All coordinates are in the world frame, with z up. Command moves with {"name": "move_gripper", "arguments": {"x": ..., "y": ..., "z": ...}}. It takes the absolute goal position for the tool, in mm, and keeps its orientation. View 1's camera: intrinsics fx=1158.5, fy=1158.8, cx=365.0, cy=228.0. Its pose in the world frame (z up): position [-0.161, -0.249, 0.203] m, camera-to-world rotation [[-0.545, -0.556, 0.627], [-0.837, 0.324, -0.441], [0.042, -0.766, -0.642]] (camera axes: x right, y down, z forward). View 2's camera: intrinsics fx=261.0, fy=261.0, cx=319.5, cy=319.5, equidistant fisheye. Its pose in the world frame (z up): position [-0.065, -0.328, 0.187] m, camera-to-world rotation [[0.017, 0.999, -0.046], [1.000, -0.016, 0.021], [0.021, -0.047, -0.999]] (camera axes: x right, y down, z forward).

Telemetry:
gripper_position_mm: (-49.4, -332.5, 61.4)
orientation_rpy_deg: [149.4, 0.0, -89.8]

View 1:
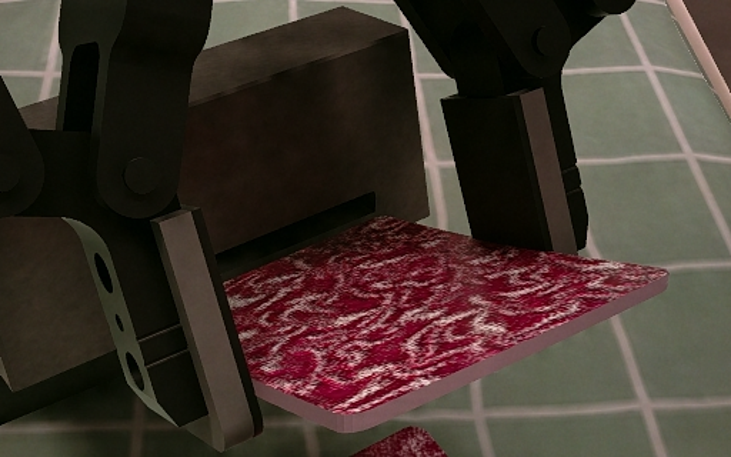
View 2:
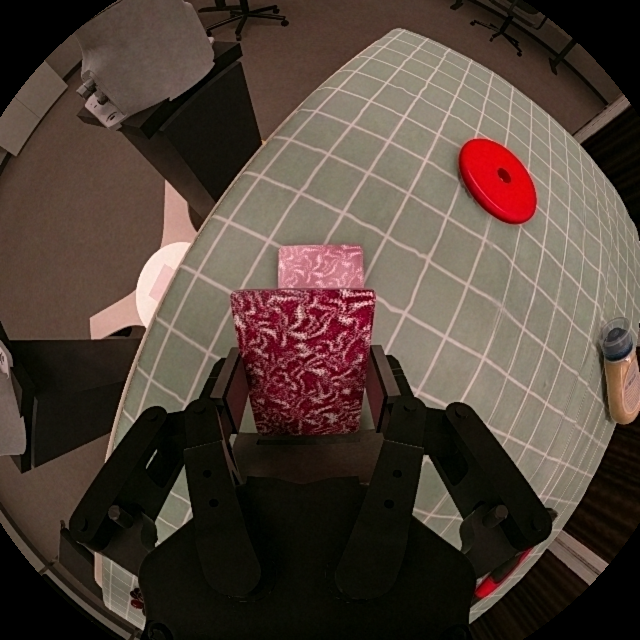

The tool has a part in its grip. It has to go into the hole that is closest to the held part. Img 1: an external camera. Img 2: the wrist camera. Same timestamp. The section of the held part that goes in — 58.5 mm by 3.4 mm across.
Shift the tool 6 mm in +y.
{"name": "move_gripper", "arguments": {"x": -49.4, "y": -326.5, "z": 61.4}}
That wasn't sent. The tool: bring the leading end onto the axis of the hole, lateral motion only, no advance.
{"name": "move_gripper", "arguments": {"x": -48.6, "y": -332.7, "z": 64.5}}
